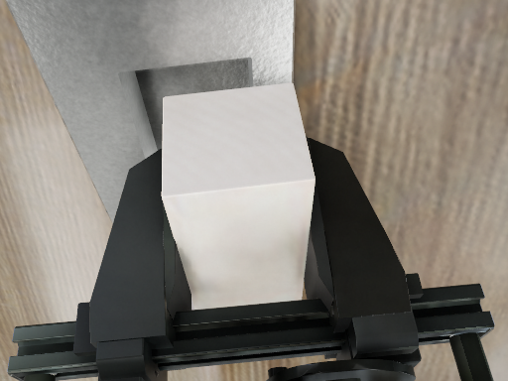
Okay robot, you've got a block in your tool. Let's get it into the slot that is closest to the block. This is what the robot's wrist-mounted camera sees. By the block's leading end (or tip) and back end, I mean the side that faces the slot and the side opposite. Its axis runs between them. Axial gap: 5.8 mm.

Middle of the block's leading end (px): [235, 173]
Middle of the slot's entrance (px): [201, 155]
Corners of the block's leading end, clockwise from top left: [162, 93], [293, 81], [286, 227], [195, 237]
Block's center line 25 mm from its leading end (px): [243, 252]
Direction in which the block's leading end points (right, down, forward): [-0.10, -0.80, 0.60]
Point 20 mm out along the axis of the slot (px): [204, 214]
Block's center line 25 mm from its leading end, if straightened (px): [243, 251]
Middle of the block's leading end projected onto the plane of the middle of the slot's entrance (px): [234, 157]
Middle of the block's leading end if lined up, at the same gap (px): [202, 171]
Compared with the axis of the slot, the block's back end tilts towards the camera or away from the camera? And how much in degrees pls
Away, 0.4 degrees
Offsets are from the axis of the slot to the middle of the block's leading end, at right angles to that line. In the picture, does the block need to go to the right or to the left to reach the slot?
It needs to go to the left.
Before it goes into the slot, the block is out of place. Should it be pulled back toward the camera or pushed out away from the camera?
Pulled back
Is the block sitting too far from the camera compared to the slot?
Yes
